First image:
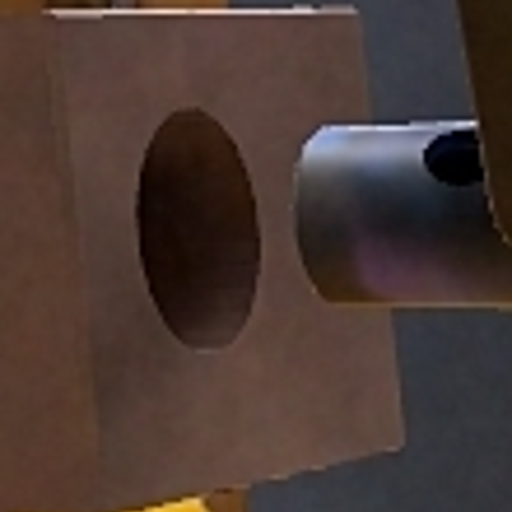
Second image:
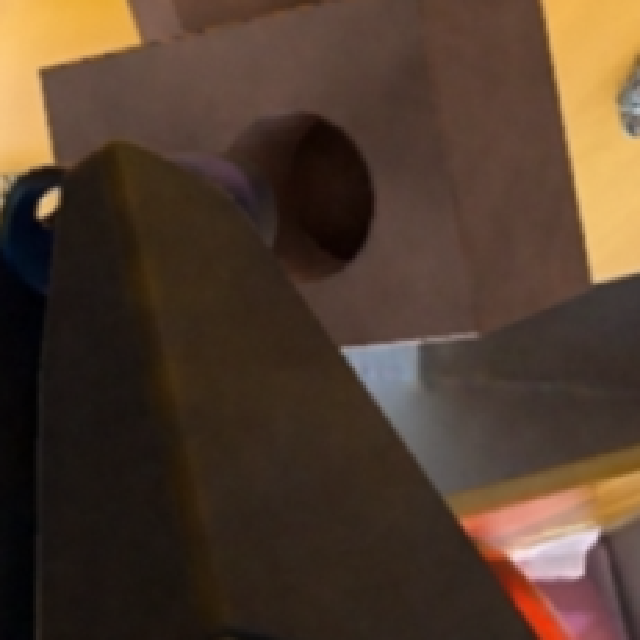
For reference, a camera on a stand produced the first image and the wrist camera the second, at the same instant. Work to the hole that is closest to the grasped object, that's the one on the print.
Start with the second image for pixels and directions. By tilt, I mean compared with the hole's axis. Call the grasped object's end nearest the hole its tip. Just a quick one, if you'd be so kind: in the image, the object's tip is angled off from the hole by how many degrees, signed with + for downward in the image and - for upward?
+1.6°
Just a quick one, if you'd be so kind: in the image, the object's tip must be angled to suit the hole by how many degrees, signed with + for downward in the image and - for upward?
-1.6°
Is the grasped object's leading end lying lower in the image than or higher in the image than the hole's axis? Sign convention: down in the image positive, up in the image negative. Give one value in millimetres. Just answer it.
0
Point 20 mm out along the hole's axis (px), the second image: (135, 226)
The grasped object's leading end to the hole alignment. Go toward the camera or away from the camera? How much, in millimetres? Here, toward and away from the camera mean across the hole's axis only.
Toward, 3 mm
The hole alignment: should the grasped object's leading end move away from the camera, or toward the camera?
Toward
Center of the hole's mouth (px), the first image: (200, 230)
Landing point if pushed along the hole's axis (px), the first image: (225, 220)
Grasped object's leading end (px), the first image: (324, 217)
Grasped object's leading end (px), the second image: (226, 214)
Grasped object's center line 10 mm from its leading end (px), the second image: (135, 227)
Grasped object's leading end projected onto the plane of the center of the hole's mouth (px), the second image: (261, 207)
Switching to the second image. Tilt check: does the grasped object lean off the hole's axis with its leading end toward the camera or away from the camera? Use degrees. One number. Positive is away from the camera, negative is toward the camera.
-4.7
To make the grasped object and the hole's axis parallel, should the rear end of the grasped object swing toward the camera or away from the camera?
Toward
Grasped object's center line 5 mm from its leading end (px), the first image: (435, 215)
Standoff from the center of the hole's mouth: 5 mm
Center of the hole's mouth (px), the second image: (293, 197)
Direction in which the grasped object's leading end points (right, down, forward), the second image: [0.63, -0.06, 0.77]
